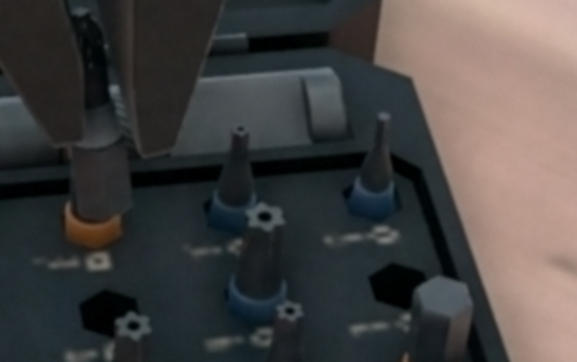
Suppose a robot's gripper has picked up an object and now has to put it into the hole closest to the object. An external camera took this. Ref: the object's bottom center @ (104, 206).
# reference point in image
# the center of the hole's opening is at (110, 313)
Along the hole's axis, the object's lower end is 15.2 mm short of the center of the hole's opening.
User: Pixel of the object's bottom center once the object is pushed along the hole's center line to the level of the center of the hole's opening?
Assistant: (101, 294)

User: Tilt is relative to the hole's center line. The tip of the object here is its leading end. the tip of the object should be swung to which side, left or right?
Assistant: left

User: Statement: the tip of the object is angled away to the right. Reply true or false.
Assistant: true

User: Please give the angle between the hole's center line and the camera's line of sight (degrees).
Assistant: 42.4

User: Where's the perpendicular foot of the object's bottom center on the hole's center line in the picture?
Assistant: (113, 225)

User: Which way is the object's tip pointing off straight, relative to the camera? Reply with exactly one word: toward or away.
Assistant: toward

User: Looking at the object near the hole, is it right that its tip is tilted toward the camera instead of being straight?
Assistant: Yes

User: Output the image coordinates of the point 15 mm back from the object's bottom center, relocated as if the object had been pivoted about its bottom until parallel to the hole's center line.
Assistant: (107, 112)

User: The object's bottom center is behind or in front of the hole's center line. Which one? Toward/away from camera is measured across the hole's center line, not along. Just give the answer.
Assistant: Behind

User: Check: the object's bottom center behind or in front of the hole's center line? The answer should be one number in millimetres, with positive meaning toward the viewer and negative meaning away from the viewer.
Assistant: -3

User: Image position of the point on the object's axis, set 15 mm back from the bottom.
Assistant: (90, 94)
